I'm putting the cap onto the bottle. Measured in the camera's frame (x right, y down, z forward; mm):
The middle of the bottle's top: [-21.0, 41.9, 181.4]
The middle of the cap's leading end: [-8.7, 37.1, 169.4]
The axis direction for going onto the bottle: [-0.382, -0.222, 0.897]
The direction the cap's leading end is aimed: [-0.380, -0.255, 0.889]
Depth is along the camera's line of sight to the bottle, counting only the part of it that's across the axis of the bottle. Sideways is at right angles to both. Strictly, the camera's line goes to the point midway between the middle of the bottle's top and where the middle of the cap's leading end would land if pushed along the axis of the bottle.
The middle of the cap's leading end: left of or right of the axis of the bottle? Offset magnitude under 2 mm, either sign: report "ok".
right

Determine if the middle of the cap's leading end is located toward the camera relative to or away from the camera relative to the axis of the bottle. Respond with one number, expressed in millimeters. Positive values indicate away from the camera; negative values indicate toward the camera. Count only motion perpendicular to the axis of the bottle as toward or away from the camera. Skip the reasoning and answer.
-3

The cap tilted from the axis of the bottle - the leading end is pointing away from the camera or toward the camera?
toward

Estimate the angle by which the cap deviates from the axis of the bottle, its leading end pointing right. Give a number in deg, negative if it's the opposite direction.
1
